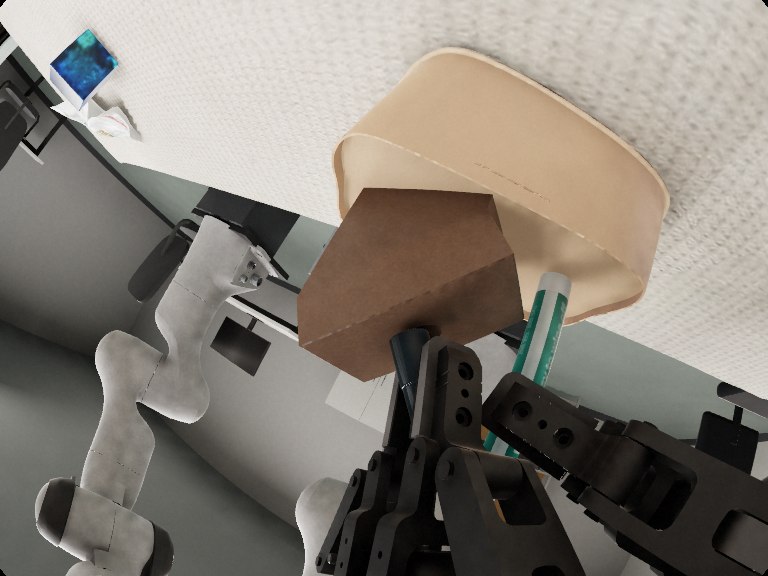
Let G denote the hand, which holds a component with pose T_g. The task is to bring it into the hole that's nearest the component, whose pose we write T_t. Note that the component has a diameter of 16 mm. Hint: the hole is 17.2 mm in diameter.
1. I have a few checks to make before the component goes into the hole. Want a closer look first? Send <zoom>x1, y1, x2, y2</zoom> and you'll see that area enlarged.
<zoom>330, 260, 460, 390</zoom>
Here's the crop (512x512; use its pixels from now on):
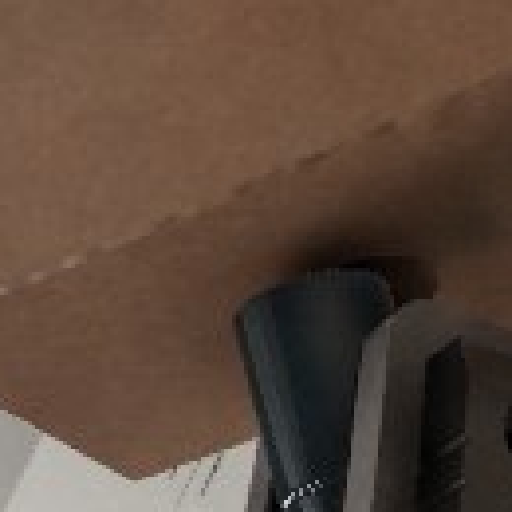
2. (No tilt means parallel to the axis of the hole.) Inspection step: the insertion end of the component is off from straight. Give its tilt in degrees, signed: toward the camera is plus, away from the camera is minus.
6.9°
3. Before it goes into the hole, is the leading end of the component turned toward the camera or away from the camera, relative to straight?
toward
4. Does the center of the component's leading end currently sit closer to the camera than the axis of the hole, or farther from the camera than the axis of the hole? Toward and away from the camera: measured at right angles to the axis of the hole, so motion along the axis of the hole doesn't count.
closer
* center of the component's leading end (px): [309, 304]
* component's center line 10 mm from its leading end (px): [334, 397]
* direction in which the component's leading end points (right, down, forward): [-0.22, -0.84, 0.50]
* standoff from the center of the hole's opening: 0.3 cm
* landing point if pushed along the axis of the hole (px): [302, 278]
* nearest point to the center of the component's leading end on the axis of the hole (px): [369, 325]
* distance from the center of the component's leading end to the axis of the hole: 1.0 cm
